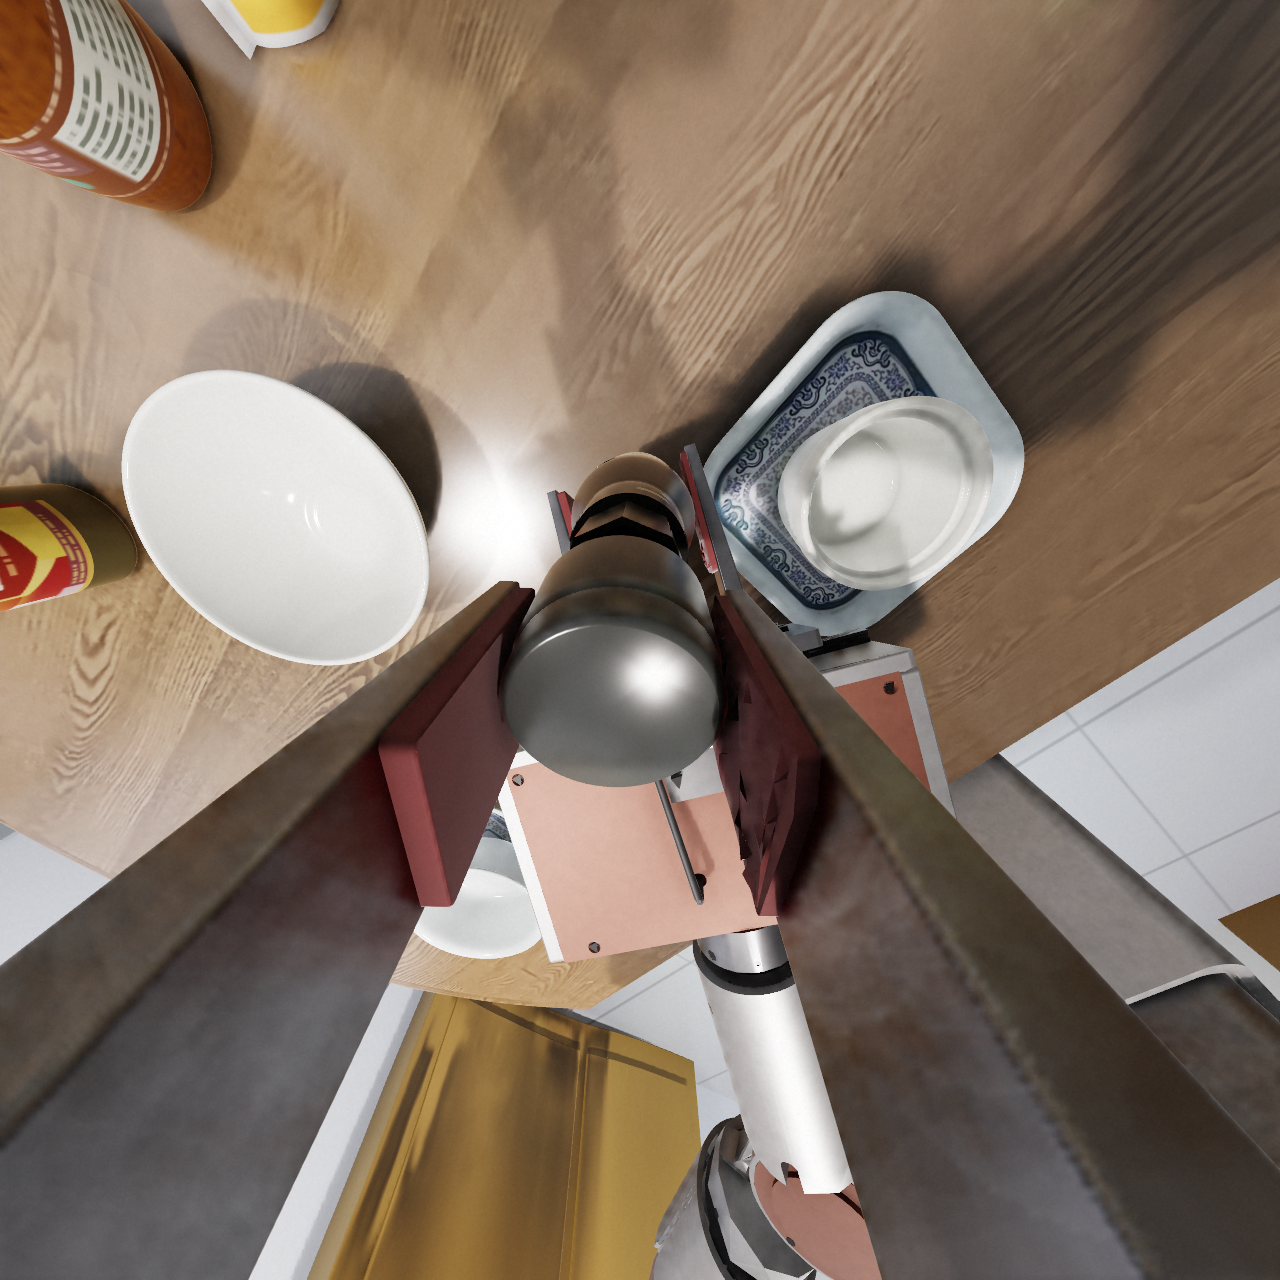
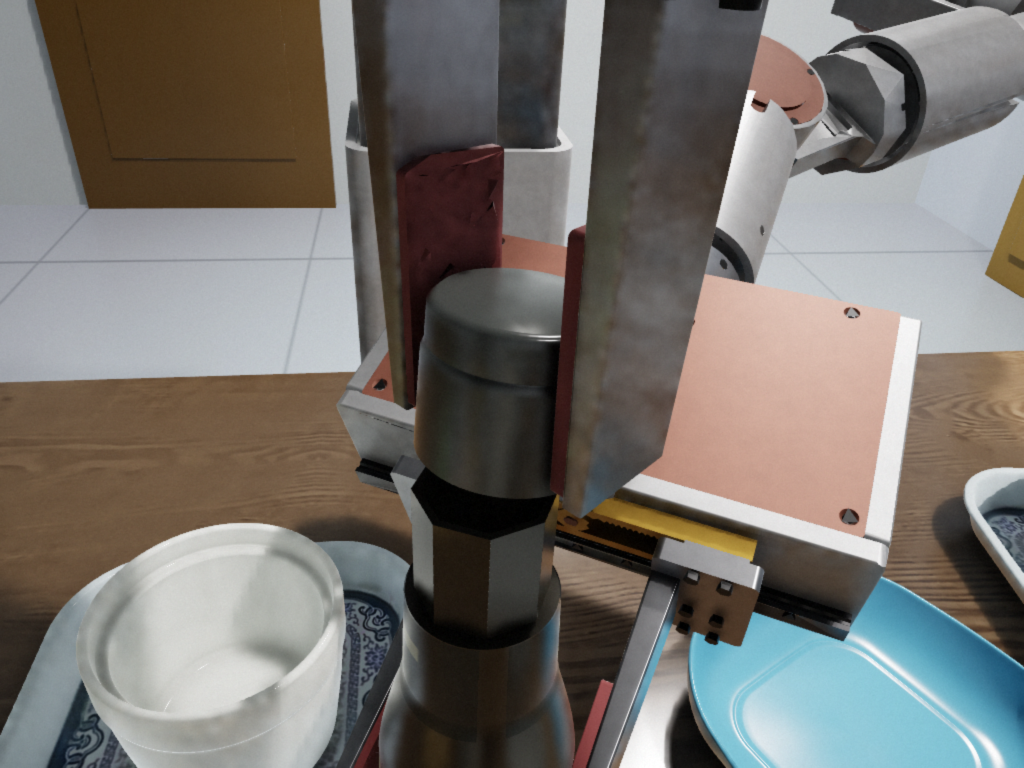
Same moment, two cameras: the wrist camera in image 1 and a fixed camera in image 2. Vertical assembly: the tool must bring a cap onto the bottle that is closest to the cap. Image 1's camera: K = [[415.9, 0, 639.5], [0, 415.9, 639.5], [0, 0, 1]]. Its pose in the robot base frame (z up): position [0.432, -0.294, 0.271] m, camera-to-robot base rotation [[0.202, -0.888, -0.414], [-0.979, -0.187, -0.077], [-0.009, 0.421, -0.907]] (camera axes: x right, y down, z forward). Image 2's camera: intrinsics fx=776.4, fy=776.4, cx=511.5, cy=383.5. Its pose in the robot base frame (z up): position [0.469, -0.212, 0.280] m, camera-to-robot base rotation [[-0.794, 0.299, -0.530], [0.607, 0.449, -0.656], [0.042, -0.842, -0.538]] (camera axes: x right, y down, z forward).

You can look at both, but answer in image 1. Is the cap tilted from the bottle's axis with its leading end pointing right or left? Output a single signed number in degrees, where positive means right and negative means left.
-1
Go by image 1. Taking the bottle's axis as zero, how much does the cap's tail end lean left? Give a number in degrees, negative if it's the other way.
-1
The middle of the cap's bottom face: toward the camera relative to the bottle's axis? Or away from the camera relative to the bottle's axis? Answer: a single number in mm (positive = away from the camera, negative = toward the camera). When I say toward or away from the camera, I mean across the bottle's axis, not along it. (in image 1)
4.3
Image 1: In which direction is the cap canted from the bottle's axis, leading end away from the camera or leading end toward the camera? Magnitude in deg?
toward, 7°
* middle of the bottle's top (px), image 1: (624, 584)
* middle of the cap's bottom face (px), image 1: (621, 618)
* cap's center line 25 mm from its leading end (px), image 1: (614, 707)
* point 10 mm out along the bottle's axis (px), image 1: (621, 601)
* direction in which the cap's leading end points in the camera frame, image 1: [0.00, -0.52, 0.85]
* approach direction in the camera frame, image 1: [0.01, -0.42, 0.91]
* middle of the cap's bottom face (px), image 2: (504, 444)
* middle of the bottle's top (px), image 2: (485, 487)
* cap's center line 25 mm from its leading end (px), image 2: (522, 309)
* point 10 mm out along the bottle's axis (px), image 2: (487, 440)
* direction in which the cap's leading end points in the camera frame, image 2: [-0.11, 0.88, 0.46]
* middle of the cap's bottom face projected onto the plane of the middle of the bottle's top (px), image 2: (503, 476)
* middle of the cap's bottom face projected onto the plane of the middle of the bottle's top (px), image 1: (623, 605)
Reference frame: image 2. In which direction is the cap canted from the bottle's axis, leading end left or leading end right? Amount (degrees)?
left, 4°
